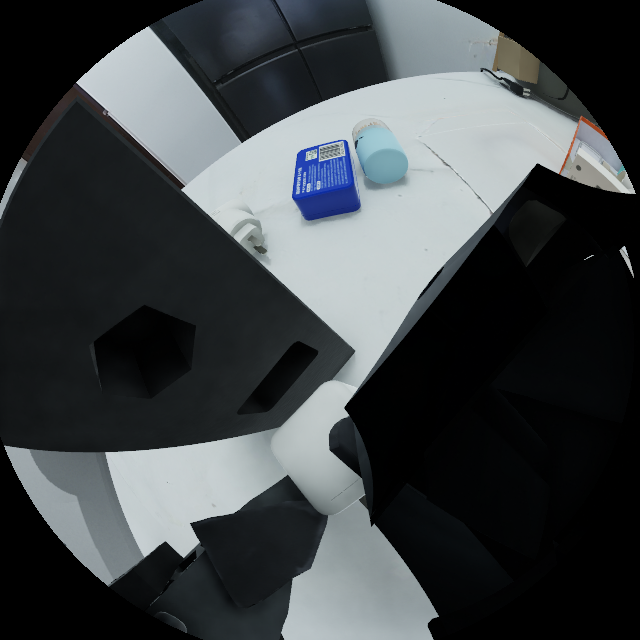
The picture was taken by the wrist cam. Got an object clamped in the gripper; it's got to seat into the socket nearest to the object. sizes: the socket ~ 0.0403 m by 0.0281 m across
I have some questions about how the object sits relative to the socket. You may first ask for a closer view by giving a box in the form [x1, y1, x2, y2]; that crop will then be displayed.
[220, 270, 420, 470]
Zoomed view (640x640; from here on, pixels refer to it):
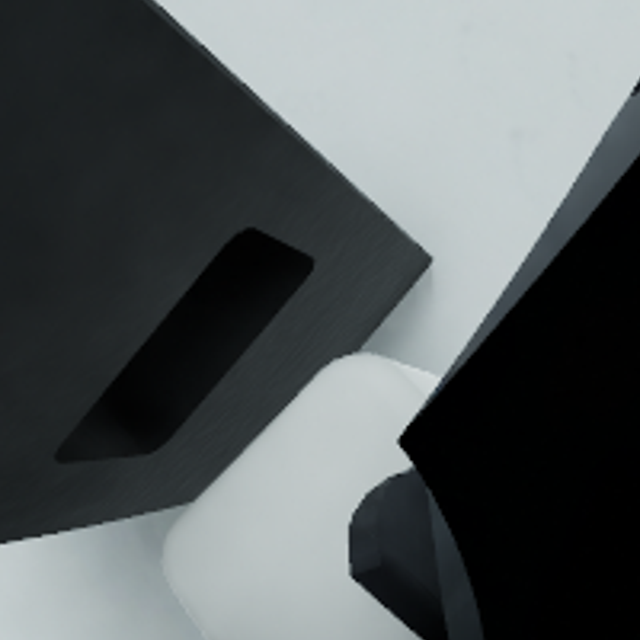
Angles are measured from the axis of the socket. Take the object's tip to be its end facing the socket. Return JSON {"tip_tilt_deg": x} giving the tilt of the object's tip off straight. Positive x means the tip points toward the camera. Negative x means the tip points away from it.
{"tip_tilt_deg": -9}
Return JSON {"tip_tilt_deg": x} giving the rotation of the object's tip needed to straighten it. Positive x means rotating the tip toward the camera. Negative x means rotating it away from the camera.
{"tip_tilt_deg": 9}
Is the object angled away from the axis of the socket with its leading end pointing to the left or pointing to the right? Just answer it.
right
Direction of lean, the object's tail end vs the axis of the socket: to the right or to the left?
left
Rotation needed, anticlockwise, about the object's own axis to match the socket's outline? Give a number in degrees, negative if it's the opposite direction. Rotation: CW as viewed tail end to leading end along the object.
-1
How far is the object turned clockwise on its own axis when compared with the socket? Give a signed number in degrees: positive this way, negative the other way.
-1
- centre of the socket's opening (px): (192, 358)
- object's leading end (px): (291, 452)
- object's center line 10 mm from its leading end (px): (340, 509)
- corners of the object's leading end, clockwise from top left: (337, 341), (416, 369), (258, 530), (147, 538)
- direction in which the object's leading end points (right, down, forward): [-0.60, -0.55, 0.58]
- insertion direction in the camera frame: [-0.70, -0.57, 0.43]
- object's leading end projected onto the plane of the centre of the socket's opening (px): (197, 356)
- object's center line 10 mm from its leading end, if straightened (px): (347, 505)
